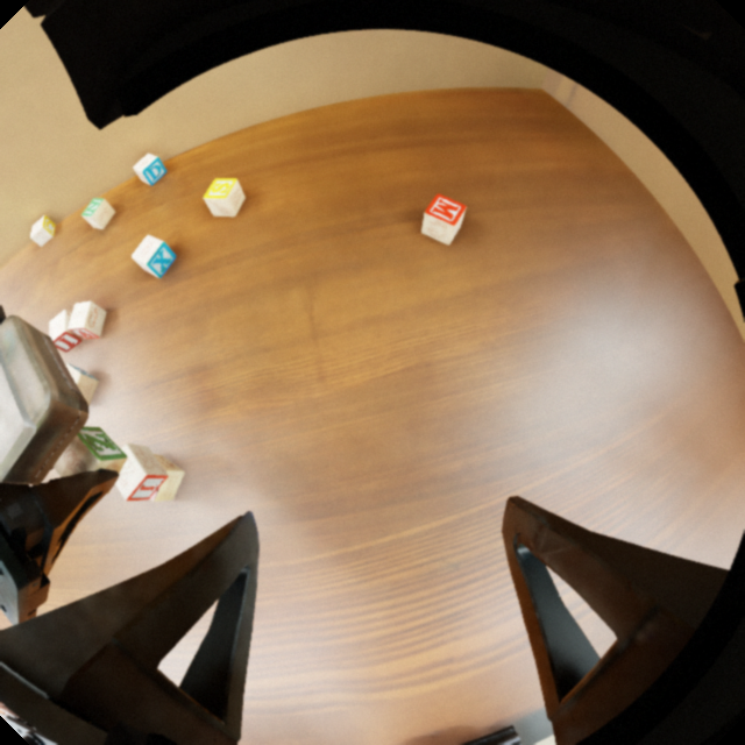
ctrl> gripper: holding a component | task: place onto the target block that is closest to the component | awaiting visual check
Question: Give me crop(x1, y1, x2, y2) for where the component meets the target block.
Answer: crop(20, 370, 160, 510)
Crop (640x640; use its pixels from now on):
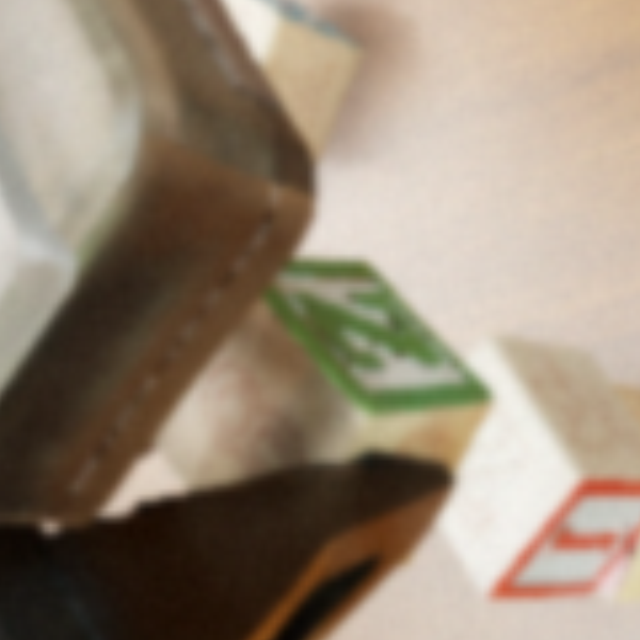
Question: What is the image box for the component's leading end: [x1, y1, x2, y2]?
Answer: [284, 258, 501, 565]
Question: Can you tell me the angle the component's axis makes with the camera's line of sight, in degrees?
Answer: 39°
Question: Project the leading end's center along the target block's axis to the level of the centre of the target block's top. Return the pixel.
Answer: [520, 426]
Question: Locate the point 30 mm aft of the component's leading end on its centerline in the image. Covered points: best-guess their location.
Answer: [250, 426]
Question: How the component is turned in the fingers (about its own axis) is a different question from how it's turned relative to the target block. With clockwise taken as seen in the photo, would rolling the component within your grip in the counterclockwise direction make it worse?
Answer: Yes
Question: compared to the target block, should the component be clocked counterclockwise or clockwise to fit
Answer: clockwise
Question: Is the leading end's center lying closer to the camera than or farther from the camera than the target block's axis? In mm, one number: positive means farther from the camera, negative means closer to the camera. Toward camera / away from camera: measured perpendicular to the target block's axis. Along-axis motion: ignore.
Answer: -8.2
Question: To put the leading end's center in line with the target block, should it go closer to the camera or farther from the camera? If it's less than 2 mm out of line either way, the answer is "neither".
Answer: Farther
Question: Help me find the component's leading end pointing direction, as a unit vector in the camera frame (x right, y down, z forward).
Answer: [-0.09, 0.15, 0.98]
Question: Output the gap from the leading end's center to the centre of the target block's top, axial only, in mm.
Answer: 31.6 mm
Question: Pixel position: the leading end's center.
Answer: [386, 412]
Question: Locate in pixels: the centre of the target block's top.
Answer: [482, 466]
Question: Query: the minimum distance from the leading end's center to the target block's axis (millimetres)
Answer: 10.6 mm
